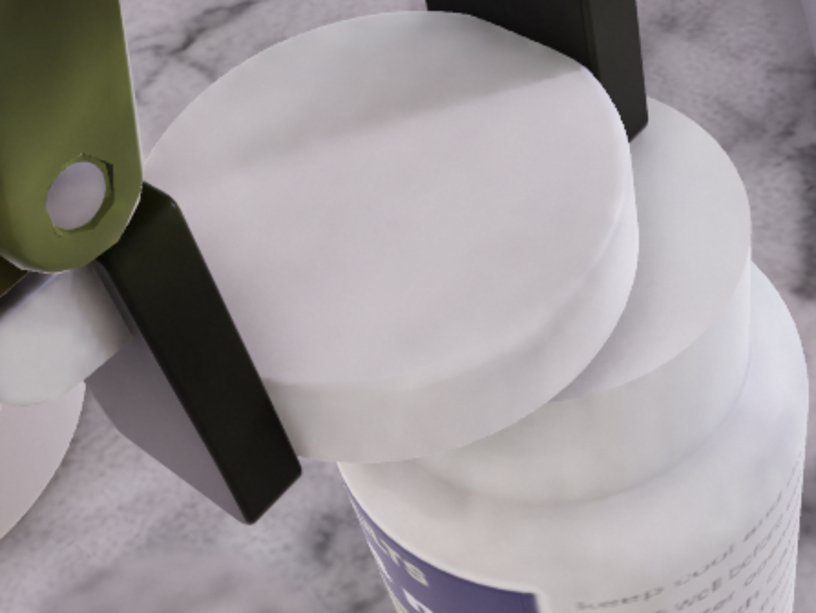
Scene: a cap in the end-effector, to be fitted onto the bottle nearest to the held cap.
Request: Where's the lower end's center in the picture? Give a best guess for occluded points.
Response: [389, 257]
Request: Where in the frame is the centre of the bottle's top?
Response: [532, 228]
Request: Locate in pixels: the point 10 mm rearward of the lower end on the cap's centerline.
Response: [368, 187]
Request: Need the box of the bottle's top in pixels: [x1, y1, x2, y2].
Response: [327, 82, 749, 401]
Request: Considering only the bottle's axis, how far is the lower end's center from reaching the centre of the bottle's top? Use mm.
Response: 3.0 mm
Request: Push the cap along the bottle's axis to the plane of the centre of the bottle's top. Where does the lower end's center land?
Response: [395, 277]
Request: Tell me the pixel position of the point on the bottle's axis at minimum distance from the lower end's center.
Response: [529, 208]
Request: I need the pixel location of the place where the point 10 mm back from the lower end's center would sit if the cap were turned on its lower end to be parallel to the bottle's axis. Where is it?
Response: [369, 188]
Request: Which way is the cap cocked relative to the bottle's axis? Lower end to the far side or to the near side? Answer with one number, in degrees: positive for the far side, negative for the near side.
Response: -0.7
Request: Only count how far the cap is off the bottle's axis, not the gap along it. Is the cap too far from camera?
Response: No
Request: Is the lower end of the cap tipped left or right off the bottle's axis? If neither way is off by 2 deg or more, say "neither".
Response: neither
